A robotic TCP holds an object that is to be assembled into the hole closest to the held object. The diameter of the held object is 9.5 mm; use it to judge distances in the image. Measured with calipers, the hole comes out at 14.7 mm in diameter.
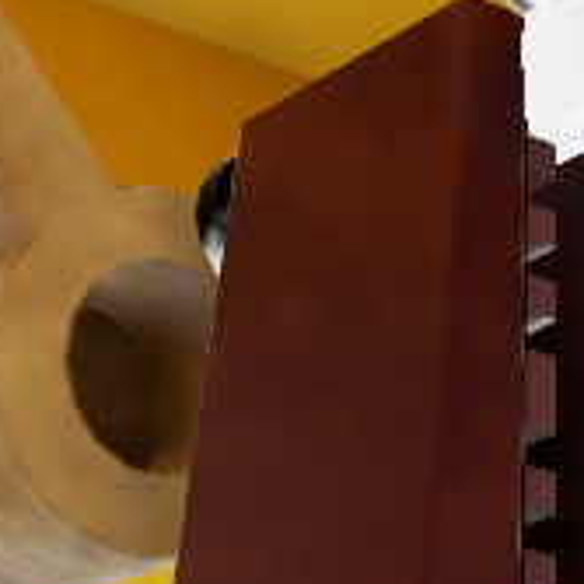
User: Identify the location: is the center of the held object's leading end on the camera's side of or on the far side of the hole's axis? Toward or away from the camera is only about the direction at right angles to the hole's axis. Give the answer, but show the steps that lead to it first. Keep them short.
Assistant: Leading end at [257, 225], hole at [164, 364]
Gap along the axis ≈ 11.8 mm
Pushed straight in, it lands at [168, 271]
Its miss has a component of 41.2 px away from the camera
Scale that way ≈ 12.6 px/mm
Offset = 41.2 / 12.6 = 3.3 mm
Answer: Far side

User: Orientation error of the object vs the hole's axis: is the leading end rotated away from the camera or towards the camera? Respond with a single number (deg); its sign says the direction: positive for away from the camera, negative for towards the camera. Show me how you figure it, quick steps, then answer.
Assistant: If it were straight, the object would be seen about 36° from end-on
It's seen about 39° from end-on
Its rear end leans 39 - 36 = 3° away from the camera, so its leading end points towards the camera
Answer: -3

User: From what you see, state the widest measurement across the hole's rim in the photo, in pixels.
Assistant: 222

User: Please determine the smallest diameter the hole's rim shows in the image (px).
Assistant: 187

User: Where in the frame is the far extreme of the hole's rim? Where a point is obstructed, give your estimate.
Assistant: [247, 322]

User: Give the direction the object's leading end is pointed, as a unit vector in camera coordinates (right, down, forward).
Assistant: [-0.63, 0.39, 0.67]

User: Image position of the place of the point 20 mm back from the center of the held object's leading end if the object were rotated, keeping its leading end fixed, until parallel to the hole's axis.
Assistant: [438, 132]

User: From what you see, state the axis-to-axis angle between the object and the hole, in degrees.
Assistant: 4
